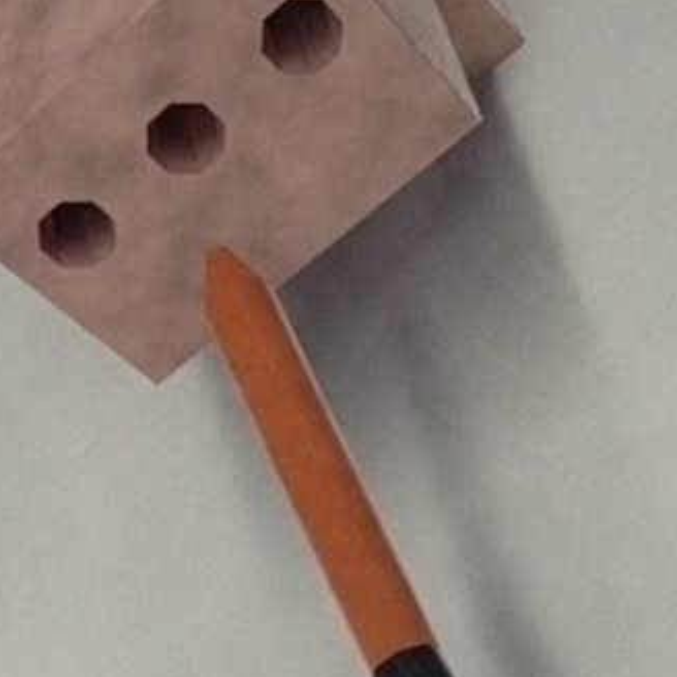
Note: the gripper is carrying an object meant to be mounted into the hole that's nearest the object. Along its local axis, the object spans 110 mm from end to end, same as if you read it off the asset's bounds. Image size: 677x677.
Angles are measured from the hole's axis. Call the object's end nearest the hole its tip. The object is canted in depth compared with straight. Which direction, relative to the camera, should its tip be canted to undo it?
Away from the camera
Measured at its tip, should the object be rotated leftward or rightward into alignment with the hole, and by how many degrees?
Rightward, 8°
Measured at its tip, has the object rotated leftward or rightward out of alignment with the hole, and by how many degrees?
Leftward, 8°
